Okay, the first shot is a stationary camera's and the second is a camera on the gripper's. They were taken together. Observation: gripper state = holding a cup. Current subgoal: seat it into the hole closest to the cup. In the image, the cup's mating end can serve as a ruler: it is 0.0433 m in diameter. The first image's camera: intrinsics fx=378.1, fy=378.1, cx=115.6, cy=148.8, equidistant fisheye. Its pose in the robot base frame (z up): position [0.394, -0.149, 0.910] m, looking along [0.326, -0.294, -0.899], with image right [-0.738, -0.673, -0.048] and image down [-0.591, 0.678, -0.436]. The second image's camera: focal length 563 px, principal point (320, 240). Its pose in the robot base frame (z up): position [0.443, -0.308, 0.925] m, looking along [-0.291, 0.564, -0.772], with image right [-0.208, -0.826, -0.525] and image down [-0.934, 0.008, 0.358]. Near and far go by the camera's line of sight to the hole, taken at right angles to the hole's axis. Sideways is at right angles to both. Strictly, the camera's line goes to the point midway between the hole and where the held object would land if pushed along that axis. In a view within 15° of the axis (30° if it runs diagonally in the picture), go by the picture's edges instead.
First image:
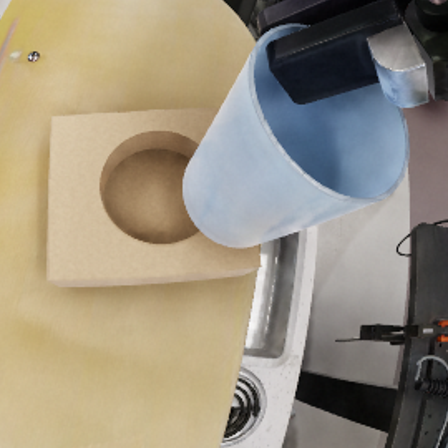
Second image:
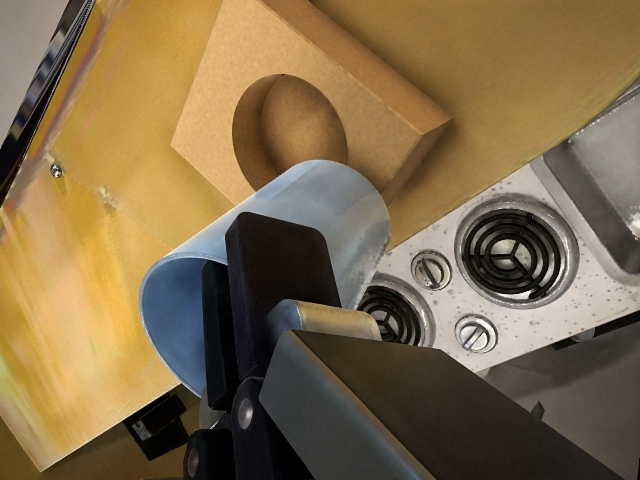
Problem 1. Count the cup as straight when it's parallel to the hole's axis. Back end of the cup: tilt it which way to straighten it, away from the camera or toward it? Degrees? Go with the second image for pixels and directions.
Away from the camera, 3°

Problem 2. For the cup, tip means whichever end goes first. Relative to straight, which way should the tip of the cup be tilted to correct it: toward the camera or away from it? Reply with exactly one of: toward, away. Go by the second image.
toward

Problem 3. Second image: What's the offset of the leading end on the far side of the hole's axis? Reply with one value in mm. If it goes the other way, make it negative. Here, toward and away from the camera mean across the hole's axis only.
-5.6

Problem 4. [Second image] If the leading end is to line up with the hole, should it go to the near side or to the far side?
far side

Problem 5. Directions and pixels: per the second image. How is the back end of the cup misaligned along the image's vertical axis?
Tilted down

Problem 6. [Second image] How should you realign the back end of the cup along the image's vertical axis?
Tilt it up

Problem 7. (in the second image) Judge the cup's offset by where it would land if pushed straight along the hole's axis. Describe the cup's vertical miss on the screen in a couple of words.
Too far down

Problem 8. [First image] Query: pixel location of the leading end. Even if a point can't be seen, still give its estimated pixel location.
(234, 193)

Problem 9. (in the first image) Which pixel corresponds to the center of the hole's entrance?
(160, 184)

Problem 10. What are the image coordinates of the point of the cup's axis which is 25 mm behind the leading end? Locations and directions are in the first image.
(265, 168)

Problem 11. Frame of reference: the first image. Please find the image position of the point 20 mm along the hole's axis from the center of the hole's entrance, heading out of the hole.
(164, 163)

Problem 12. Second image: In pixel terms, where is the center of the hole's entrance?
(286, 146)

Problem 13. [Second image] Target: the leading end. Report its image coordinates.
(330, 218)

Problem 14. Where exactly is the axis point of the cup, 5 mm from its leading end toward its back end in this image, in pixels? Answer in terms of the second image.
(324, 225)

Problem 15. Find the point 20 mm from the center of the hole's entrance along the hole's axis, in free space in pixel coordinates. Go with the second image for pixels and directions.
(249, 161)

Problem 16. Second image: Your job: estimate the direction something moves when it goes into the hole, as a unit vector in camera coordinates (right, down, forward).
[0.52, -0.36, 0.77]

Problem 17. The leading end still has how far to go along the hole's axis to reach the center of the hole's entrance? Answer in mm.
4.0 mm

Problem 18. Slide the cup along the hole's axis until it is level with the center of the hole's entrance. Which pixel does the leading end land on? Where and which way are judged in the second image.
(336, 214)

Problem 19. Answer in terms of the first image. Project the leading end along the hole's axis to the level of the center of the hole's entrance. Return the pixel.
(232, 197)
